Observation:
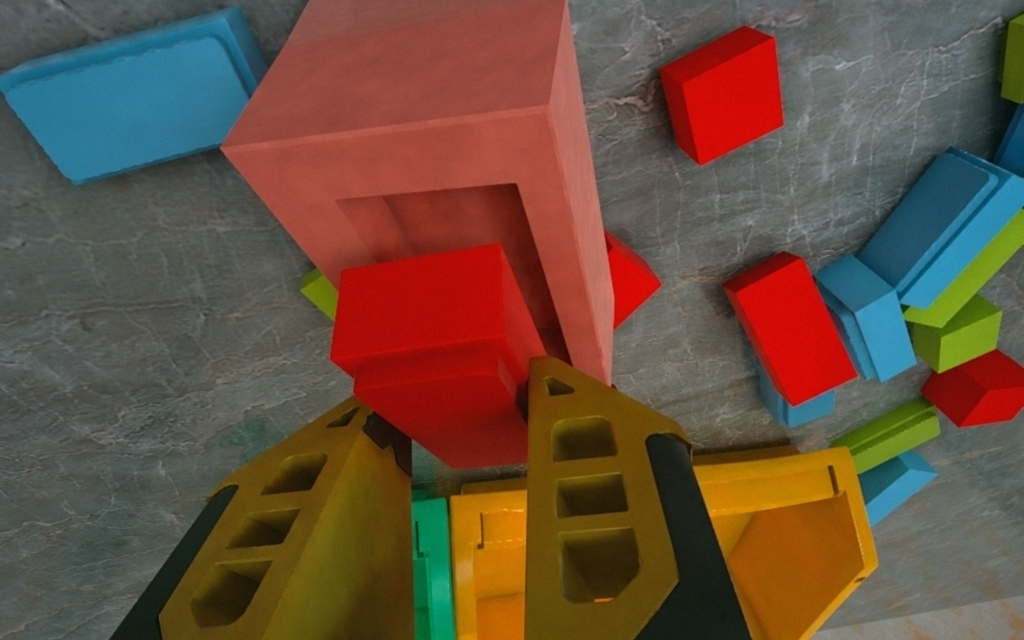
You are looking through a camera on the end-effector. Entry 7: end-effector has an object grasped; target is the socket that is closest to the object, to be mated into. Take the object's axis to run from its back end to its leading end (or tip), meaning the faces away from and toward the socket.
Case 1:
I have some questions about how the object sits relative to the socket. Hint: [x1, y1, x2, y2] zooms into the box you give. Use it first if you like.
[230, 100, 610, 480]
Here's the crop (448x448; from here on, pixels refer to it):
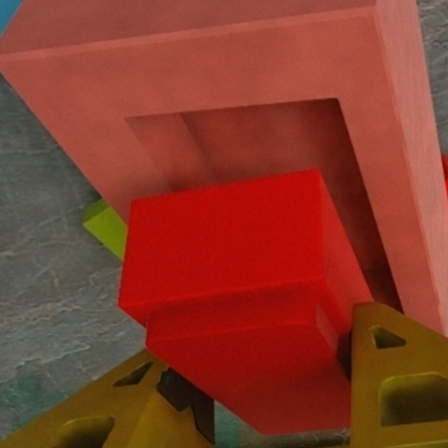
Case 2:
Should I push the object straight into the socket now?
No. Swing the object's back end 10.4° left and 2.3° towards the camera, pivoting on its leading end. Move the object 4 mm towards the camera. Then push it straight in.
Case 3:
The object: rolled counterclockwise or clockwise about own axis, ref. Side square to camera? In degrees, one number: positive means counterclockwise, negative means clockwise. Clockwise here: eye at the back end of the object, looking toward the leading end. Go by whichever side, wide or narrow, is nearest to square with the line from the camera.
17.0
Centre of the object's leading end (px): [280, 274]
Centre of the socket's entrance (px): [288, 235]
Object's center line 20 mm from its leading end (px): [280, 369]
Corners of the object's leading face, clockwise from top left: [130, 199], [318, 167], [384, 325], [257, 341]
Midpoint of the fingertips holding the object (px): [277, 302]
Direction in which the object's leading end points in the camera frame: [-0.04, -0.87, 0.49]
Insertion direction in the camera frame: [0.13, -0.83, 0.54]
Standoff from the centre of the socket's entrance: 7 mm
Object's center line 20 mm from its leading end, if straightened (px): [261, 366]
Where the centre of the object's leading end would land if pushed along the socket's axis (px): [286, 245]
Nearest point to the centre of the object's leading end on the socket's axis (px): [282, 264]
